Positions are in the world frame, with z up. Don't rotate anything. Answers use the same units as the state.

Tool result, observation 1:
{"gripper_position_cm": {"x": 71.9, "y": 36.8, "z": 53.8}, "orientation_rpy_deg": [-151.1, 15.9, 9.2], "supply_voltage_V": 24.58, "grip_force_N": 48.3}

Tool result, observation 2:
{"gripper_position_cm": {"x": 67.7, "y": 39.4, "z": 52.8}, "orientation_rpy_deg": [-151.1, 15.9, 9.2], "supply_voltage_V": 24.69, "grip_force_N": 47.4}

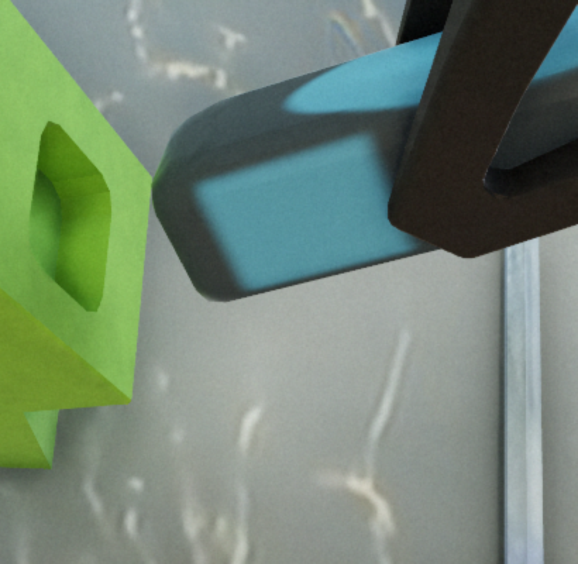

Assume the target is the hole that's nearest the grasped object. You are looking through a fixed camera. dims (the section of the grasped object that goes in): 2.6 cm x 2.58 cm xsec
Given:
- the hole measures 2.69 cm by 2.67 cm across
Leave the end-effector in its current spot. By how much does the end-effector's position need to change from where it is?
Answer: {"x": 0.0, "y": 0.0, "z": 0.0}
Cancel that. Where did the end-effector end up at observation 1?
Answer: {"x": 71.9, "y": 36.8, "z": 53.8}
